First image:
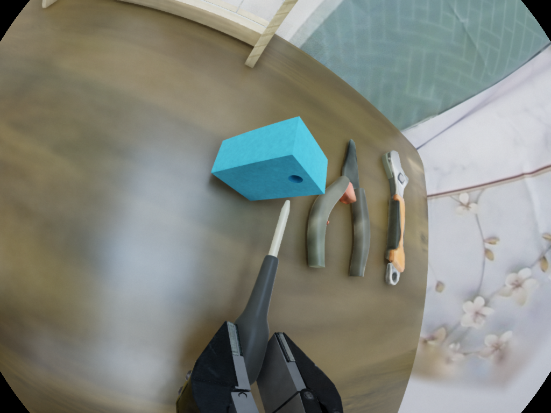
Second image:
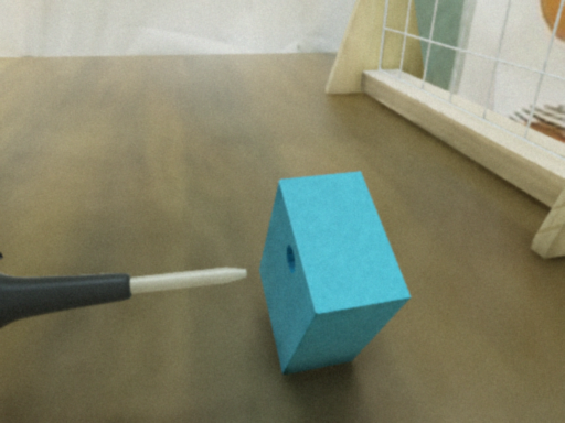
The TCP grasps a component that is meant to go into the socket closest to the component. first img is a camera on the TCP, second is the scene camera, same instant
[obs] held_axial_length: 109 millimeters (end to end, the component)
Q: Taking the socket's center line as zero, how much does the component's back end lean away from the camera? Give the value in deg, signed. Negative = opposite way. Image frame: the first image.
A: -1
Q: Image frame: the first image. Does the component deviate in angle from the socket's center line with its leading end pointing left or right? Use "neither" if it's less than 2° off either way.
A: right
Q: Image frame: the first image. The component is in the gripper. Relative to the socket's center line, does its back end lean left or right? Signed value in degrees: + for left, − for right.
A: +5
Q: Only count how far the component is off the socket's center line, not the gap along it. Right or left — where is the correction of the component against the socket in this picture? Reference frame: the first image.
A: Right
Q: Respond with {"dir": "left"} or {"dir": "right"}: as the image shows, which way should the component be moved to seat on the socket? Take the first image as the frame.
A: {"dir": "right"}
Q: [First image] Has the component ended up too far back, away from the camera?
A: Yes
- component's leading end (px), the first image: x=288, y=200
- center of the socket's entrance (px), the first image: x=295, y=179
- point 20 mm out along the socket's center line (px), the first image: x=290, y=209
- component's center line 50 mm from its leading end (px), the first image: x=264, y=284
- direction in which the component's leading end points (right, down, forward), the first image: [0.27, -0.88, 0.39]
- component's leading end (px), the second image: x=246, y=272
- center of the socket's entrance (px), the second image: x=290, y=259
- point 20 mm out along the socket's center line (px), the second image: x=226, y=268
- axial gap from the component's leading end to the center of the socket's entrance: 13.9 mm
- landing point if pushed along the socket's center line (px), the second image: x=289, y=266
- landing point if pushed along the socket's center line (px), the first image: x=291, y=180
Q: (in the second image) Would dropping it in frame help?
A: No
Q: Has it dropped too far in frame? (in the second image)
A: Yes
